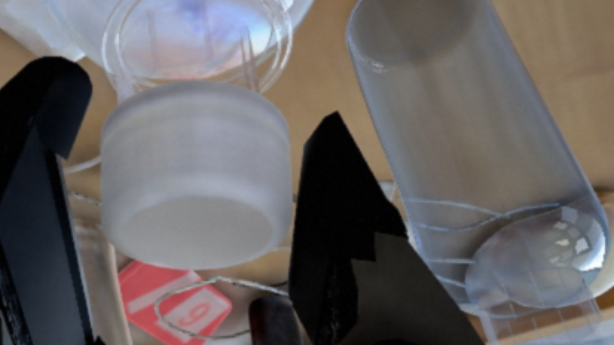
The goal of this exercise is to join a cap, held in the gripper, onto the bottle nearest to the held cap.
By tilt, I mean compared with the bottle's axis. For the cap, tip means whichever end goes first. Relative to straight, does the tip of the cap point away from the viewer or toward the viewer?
toward

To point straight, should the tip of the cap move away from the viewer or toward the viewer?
away

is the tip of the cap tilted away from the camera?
no

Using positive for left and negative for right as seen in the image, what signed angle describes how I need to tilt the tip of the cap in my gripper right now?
5°

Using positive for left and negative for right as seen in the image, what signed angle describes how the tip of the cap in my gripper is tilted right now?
-5°

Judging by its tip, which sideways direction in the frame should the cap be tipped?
Left
